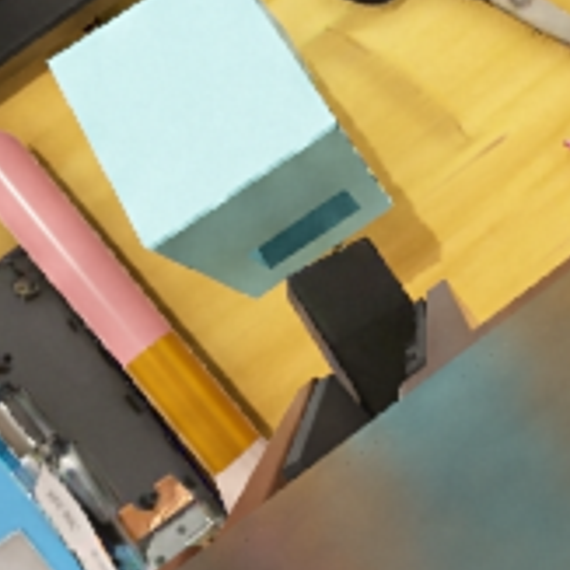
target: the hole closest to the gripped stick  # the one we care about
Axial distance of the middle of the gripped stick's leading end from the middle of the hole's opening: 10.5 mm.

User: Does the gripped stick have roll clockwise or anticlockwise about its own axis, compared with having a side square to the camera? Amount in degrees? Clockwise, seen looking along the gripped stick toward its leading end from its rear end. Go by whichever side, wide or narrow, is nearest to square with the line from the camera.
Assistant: clockwise, 14 degrees

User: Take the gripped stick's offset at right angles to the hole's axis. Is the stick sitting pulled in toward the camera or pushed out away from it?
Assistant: Pulled in toward the camera, 6.1 mm.

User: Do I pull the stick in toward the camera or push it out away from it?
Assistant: Push it out away from the camera, 6.1 mm.

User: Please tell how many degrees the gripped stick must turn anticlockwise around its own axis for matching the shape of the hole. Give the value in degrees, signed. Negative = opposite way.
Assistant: 21

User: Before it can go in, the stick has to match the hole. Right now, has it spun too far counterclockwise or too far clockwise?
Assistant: clockwise

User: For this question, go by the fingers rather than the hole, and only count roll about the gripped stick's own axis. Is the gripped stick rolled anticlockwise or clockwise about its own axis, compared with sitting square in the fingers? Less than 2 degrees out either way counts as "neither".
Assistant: clockwise
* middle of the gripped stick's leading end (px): [325, 263]
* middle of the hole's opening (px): [306, 230]
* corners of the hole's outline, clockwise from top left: [245, 255], [345, 188], [361, 208], [270, 269]
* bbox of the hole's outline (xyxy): [245, 188, 361, 269]
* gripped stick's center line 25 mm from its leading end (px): [394, 371]
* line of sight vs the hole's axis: 68 degrees
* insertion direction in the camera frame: [-0.55, -0.76, 0.34]
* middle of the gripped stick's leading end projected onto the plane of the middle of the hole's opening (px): [299, 221]
